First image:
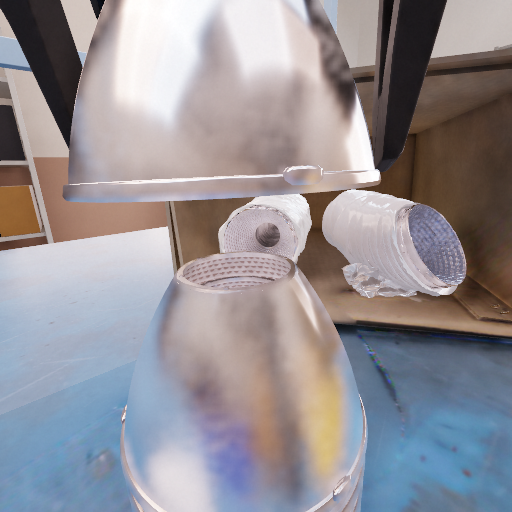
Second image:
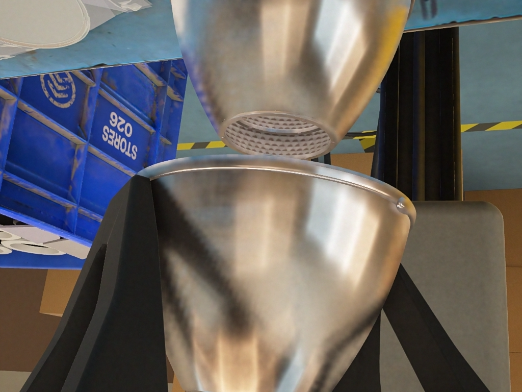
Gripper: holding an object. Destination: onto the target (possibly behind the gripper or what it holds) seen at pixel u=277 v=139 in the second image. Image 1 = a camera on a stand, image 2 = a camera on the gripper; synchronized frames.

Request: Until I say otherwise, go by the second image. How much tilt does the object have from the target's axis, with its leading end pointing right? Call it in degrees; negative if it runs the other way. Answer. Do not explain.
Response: 0.4
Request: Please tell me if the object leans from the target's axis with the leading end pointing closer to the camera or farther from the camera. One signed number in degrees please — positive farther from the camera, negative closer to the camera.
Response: 0.7
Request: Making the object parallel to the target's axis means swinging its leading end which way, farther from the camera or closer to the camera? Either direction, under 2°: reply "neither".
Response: neither
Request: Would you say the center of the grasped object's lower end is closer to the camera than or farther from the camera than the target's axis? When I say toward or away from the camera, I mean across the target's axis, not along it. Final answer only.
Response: Closer
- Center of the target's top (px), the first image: [237, 266]
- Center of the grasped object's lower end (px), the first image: [229, 188]
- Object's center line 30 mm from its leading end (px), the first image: [219, 52]
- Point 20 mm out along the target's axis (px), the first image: [232, 190]
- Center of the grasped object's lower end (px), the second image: [270, 209]
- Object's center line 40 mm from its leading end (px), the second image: [254, 374]
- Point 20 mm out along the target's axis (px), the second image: [271, 211]
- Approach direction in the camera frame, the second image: [0.09, -0.95, 0.30]
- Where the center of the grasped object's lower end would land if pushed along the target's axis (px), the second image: [276, 135]
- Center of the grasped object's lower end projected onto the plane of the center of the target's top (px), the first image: [233, 263]
